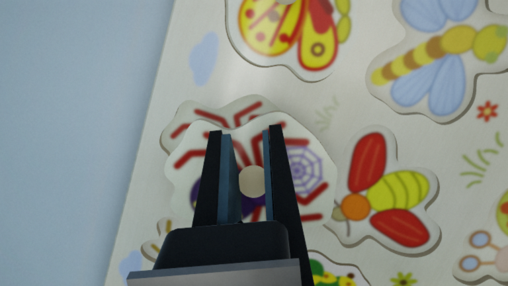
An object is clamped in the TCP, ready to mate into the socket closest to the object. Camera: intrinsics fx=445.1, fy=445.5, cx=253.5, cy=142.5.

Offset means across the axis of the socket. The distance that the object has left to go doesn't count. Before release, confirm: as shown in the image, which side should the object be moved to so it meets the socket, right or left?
Left
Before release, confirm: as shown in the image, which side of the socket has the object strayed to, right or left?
Right
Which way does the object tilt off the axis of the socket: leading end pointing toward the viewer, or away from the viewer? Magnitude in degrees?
away, 6.3°
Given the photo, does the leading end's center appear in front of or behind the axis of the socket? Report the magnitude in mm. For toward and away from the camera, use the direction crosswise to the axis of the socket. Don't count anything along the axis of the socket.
in front, 3.8 mm
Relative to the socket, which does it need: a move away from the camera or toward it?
away
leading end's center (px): (250, 183)
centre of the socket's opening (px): (232, 155)
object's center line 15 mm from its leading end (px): (248, 197)
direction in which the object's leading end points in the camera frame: [0.04, -0.26, 0.97]
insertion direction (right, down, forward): [0.07, -0.36, 0.93]
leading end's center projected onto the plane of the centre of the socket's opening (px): (255, 153)
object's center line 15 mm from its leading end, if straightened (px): (247, 201)
